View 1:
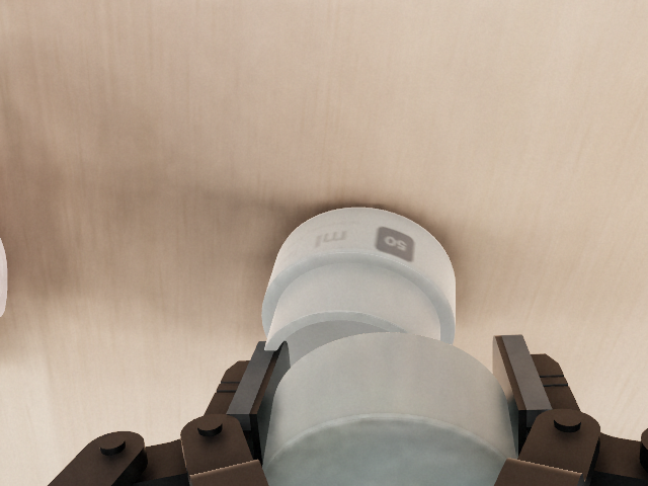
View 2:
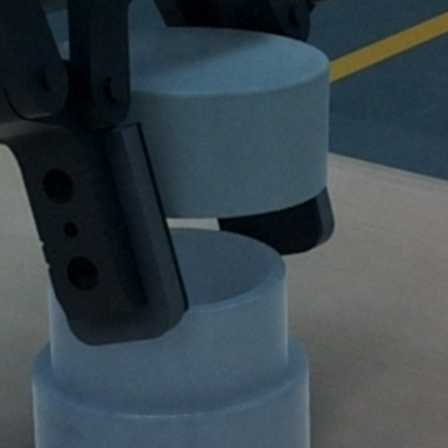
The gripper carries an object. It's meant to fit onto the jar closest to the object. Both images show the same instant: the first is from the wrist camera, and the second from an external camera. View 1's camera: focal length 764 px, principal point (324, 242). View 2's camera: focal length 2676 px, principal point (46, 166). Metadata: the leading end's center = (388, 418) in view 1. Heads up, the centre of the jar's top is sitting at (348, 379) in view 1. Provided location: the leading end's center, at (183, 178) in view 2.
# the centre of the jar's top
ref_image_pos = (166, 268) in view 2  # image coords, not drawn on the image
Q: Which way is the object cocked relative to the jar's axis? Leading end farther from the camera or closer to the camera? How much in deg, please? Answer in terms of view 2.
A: Closer, 4°

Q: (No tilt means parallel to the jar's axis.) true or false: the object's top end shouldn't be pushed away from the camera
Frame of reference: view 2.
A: true

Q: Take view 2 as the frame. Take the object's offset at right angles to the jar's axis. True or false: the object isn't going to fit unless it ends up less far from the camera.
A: True

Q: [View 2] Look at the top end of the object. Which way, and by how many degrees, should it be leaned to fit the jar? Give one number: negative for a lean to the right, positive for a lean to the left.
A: +2°

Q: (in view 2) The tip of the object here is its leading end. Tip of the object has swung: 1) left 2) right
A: 1

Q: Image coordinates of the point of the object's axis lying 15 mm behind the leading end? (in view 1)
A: (388, 473)

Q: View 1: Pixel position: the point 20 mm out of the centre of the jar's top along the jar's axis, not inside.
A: (338, 444)

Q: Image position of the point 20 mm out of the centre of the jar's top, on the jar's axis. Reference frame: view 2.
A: (163, 166)

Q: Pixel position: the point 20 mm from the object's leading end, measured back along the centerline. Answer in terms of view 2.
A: (184, 73)

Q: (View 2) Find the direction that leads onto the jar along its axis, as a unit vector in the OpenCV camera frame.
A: [0.05, 0.94, 0.33]

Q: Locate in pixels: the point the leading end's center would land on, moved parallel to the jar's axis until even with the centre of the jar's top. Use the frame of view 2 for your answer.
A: (185, 247)

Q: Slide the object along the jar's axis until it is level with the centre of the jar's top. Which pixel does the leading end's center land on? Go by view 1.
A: (393, 374)

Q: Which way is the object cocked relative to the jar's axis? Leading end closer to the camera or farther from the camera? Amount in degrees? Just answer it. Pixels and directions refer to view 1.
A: Farther, 1°
